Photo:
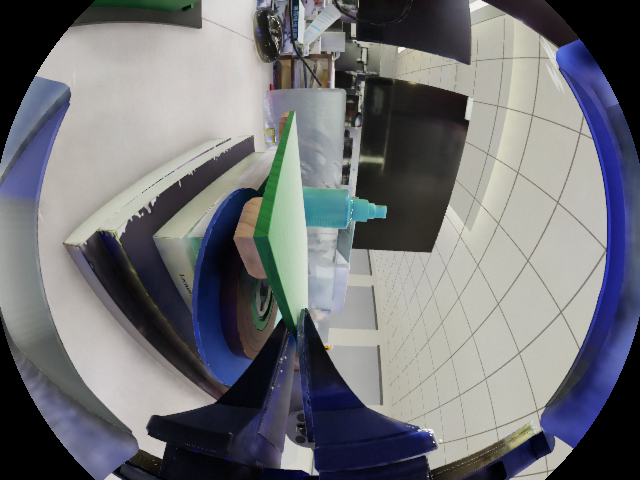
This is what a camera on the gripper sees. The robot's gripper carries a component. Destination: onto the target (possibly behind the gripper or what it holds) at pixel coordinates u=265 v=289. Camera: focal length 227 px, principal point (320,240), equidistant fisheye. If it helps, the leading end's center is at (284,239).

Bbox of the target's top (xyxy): [237, 217, 281, 360]
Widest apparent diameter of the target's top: 143 px
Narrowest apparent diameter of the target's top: 41 px
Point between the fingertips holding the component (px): (293,313)
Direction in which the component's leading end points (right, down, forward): [-1.00, 0.06, -0.01]
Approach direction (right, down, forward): [-1.00, -0.06, 0.05]
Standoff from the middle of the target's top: 11.1 mm
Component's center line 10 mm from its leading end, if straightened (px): (300,240)
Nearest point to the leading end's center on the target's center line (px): (281,291)
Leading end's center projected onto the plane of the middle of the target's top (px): (268,238)
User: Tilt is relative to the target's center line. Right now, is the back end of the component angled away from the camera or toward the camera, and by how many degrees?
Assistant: Away from the camera, 2 degrees
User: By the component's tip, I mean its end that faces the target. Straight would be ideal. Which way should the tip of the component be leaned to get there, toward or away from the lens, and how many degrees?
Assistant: Away from the lens, 2°
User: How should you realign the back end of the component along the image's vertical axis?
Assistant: Tilt it down
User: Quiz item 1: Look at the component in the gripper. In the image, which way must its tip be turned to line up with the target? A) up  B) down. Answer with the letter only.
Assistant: A
